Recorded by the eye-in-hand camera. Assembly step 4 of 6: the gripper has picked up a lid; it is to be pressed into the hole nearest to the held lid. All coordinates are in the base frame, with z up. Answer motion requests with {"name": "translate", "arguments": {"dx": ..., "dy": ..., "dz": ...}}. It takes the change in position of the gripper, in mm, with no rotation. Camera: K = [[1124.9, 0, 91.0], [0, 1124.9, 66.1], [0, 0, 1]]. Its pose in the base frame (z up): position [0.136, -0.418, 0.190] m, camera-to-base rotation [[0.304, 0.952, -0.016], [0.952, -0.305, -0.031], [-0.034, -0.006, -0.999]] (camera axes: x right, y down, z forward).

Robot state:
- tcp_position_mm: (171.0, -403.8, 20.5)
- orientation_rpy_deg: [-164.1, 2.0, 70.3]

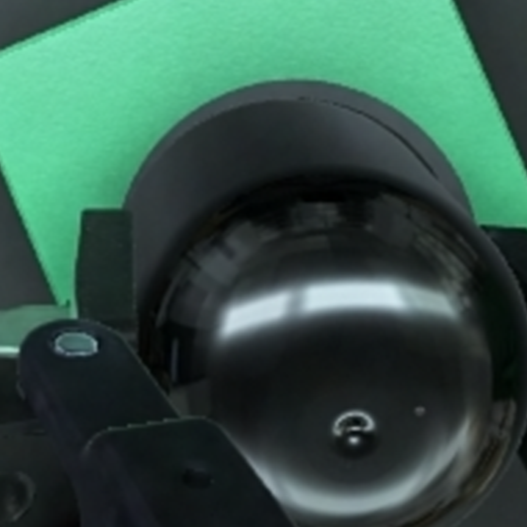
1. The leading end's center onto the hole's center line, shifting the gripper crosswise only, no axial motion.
{"name": "translate", "arguments": {"dx": 2.2, "dy": 2.6, "dz": 0.0}}
